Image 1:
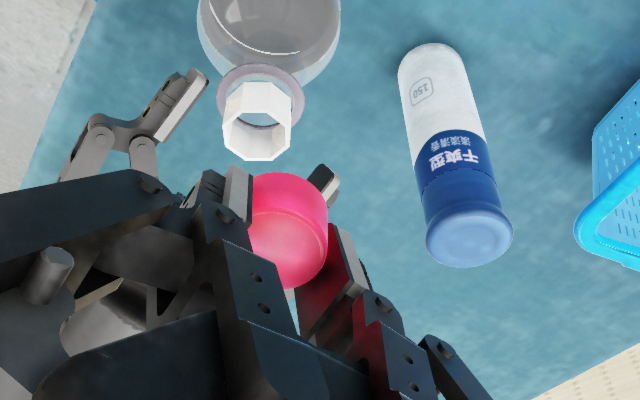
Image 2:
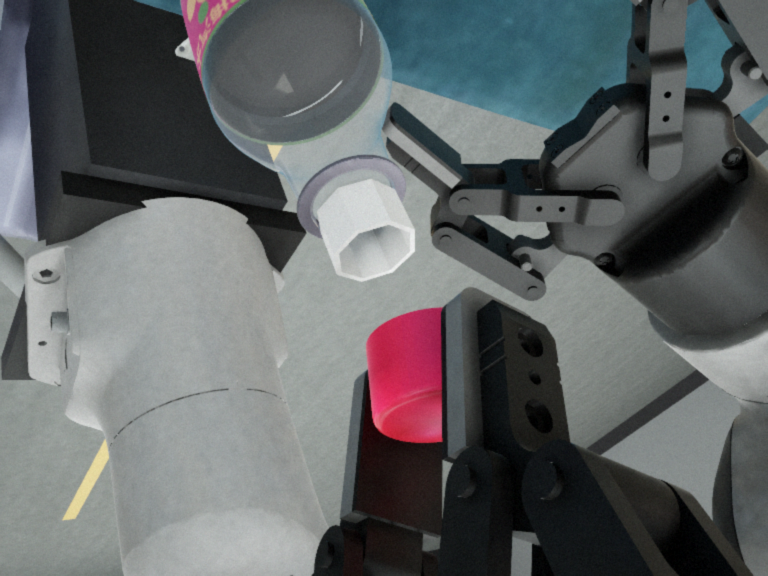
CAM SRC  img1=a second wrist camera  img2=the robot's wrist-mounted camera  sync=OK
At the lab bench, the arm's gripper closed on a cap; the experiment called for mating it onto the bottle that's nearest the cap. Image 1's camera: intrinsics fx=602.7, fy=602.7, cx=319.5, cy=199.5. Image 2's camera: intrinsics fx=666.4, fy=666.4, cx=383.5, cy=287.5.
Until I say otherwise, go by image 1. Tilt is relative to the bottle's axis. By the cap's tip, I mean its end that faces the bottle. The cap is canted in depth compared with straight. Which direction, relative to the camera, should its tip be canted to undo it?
Toward the camera

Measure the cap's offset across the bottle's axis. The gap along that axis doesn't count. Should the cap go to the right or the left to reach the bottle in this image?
The left

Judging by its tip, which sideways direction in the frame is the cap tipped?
Right

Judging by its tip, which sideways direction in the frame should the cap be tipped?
Left
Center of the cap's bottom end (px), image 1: (279, 214)
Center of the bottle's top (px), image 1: (256, 136)
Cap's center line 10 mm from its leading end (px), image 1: (276, 233)
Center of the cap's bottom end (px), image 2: (430, 341)
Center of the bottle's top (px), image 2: (375, 252)
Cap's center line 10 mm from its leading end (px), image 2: (436, 381)
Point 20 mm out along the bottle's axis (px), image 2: (400, 310)
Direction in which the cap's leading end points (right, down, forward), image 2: [-0.10, -0.83, 0.55]
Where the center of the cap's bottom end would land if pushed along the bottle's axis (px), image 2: (378, 228)
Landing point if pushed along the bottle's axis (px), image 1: (284, 139)

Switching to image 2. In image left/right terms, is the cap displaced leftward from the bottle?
No

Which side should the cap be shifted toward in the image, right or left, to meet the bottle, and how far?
Left, 3.4 mm
